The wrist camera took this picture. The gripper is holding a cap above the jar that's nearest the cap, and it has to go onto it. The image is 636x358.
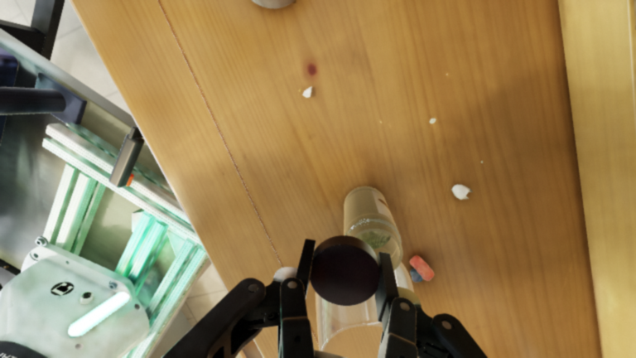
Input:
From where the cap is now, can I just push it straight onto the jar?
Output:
Not yet. Shift the cap 20 mm to the right. Then slide it straight on.
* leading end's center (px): x=344, y=265
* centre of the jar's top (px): x=373, y=253
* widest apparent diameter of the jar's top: 57 px
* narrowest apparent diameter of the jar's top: 48 px
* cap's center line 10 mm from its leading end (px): x=344, y=274
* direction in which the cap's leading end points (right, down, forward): [0.10, -0.27, 0.96]
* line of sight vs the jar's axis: 34°
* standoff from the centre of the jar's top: 10 mm
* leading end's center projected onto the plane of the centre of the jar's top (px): x=344, y=256
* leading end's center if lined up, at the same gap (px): x=375, y=262
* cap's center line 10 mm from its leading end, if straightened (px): x=344, y=275
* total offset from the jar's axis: 20 mm
